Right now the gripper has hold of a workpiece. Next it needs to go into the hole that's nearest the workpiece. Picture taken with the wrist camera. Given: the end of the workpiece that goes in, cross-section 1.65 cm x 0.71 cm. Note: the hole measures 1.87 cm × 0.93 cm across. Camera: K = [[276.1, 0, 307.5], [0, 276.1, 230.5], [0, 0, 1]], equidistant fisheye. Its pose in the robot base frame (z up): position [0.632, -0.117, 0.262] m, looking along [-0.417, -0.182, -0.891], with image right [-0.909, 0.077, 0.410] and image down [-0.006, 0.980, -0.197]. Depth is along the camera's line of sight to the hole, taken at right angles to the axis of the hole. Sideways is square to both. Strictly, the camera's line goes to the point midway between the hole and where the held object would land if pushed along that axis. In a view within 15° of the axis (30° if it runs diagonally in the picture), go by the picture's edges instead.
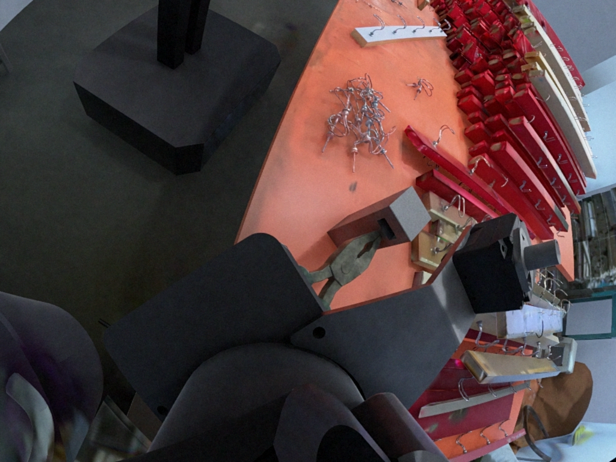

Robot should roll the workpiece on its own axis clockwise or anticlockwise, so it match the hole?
anticlockwise
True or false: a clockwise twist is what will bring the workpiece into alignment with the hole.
False
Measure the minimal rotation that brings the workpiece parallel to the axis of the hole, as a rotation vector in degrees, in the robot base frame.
[0, 0, 1]
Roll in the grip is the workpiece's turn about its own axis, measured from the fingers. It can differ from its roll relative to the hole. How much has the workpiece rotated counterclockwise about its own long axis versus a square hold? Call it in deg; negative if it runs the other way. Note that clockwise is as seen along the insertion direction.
-8
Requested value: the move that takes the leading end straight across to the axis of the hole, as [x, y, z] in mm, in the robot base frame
[1.1, -1.7, 12.4]
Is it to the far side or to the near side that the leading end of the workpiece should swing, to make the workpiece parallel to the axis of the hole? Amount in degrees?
1° to the near side
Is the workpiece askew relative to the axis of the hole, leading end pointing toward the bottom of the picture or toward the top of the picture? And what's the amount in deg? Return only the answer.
0°
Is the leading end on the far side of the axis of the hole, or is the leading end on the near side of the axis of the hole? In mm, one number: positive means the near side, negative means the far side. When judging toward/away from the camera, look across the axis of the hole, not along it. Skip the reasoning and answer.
-12.5
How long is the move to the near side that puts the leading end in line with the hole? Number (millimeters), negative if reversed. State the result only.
12.5
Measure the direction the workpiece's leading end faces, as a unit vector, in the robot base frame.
[-0.84, -0.54, -0.01]
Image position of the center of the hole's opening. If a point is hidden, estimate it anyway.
(386,229)
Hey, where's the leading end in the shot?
(377,235)
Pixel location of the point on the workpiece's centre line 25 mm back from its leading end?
(358,252)
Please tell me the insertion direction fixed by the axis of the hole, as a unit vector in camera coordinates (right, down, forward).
[0.72, -0.53, 0.45]
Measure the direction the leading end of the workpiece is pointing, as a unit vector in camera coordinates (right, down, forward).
[0.72, -0.52, 0.45]
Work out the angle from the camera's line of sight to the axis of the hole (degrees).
51
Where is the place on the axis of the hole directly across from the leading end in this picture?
(386,229)
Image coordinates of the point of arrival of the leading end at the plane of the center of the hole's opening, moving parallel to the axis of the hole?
(378,234)
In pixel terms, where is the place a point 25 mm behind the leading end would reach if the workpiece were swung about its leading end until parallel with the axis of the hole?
(358,253)
